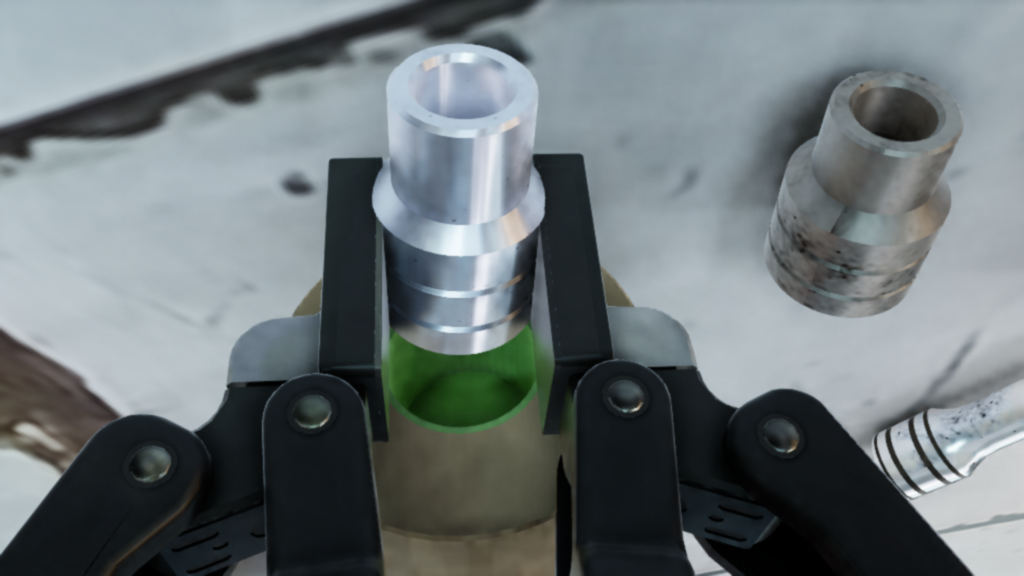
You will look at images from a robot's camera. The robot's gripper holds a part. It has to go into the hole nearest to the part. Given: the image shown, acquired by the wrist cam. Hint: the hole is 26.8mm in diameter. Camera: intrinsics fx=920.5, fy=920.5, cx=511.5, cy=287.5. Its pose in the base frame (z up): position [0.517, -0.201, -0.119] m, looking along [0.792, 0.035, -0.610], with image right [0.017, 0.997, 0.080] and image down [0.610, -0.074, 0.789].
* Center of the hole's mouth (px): (461, 358)
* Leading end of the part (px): (457, 295)
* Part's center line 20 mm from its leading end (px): (459, 207)
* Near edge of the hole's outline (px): (469, 426)
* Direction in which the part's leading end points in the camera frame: [-0.06, 0.66, 0.75]
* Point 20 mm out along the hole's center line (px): (453, 288)
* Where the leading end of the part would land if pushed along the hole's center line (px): (462, 338)
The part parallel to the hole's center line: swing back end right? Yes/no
No
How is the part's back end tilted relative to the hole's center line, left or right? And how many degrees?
Right, 5°
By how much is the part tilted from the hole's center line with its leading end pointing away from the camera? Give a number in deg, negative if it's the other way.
-3
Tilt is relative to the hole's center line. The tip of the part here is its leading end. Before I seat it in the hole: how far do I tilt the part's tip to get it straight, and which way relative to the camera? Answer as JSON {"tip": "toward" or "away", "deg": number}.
{"tip": "away", "deg": 3}
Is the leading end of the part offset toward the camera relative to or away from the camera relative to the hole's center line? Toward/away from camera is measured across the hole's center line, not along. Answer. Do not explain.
Away
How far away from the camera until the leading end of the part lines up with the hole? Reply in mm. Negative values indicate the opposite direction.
-4.3
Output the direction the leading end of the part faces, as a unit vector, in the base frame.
[0.99, -0.08, 0.06]
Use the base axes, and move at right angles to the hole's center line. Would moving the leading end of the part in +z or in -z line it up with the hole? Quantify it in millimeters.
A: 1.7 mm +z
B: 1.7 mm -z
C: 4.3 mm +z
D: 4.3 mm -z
C
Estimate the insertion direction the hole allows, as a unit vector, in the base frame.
[1.00, 0.00, 0.00]
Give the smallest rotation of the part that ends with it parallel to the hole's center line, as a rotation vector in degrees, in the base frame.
[0, 3, 5]
